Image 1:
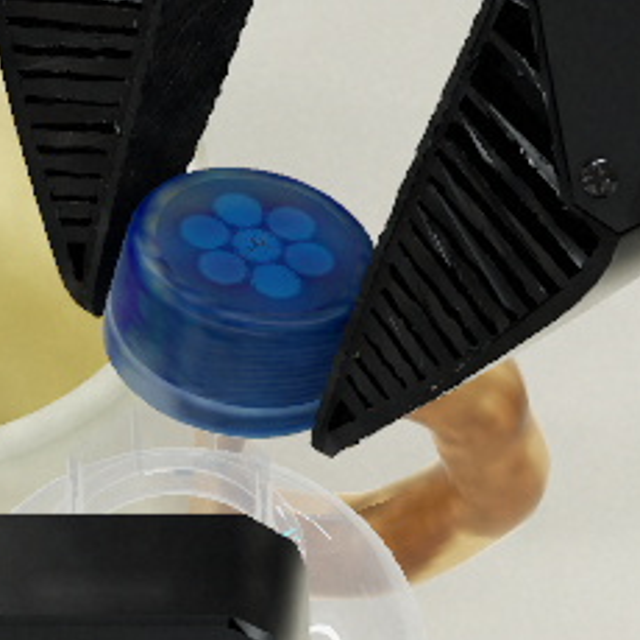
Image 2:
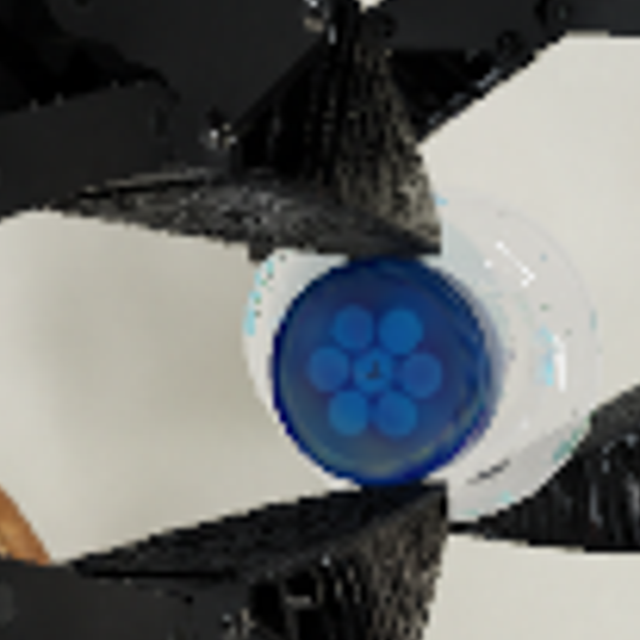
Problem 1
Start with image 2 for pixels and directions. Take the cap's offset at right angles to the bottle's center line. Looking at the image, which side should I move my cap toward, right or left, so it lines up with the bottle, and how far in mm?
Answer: Right, 13.2 mm

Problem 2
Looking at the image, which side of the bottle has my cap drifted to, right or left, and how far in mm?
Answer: Left, 13.2 mm

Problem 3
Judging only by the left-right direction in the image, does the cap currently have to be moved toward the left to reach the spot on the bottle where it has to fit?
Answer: No

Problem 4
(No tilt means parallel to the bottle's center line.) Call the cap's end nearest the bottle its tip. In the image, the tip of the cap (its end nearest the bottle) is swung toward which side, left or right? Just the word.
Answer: right

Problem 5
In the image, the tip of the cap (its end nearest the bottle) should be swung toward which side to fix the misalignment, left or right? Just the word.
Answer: left

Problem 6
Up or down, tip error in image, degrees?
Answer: Down 3°
